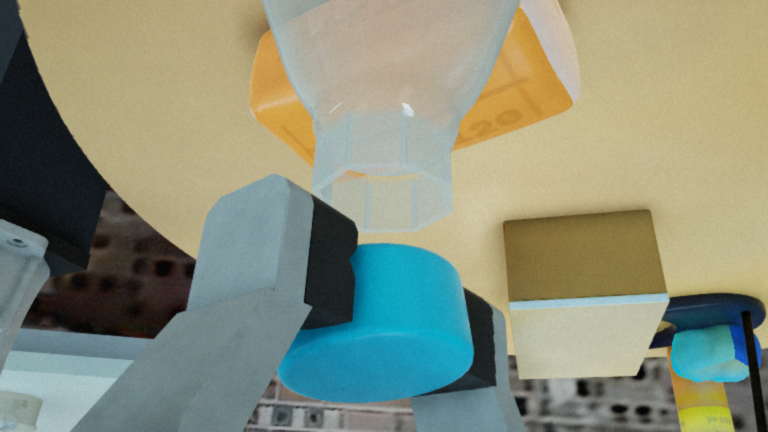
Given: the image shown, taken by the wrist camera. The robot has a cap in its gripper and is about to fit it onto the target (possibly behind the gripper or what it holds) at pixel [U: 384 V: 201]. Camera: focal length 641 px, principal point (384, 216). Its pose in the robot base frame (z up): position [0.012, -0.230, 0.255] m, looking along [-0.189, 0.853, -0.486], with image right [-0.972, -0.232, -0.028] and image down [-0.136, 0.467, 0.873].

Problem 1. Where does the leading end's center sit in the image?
(369, 288)

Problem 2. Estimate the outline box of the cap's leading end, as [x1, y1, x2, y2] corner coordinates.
[277, 239, 460, 326]

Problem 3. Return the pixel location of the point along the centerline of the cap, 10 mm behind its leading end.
(374, 343)

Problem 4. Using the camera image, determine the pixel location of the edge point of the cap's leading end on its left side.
(277, 294)

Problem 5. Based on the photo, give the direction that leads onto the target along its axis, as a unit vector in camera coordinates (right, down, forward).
[0.03, -0.87, 0.49]

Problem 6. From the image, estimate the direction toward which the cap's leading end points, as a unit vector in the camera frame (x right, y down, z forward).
[-0.09, -0.83, 0.56]

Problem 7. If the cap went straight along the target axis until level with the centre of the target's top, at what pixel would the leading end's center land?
(372, 210)

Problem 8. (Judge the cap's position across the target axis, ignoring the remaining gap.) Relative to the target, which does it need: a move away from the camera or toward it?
toward

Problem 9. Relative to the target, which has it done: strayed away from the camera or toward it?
away

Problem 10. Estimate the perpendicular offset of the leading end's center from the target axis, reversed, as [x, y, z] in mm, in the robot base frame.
[-1.1, -3.9, 0.0]

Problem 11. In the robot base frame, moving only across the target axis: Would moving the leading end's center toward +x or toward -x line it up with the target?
-x

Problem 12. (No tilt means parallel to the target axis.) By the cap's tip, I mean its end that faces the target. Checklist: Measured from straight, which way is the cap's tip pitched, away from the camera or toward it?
The tip is pitched 5° away from the camera.

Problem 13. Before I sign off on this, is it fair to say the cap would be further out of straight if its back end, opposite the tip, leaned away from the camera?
No

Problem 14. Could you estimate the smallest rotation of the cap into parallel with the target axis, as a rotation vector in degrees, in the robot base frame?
[-6, 5, 0]

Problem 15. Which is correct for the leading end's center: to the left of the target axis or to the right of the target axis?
Left

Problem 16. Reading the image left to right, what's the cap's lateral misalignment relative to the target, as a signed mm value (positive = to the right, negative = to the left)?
-2 mm

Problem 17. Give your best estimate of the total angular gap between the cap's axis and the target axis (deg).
8
